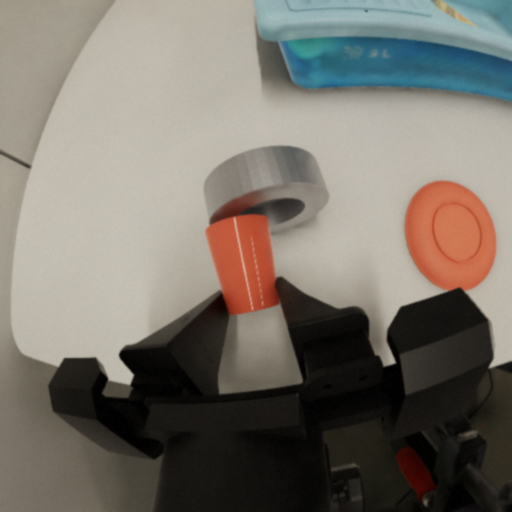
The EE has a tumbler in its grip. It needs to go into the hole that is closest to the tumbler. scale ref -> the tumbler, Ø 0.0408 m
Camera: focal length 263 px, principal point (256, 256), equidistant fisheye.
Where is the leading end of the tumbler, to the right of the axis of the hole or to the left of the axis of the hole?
left
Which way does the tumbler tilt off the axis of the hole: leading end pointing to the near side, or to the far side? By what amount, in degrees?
4° to the near side
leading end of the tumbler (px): (236, 226)
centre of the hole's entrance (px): (270, 214)
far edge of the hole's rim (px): (271, 226)
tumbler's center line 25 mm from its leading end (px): (244, 264)
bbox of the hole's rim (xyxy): [235, 198, 305, 228]
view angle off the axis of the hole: 69°
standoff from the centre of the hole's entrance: 0.003 m
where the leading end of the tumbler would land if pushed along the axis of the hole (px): (235, 222)
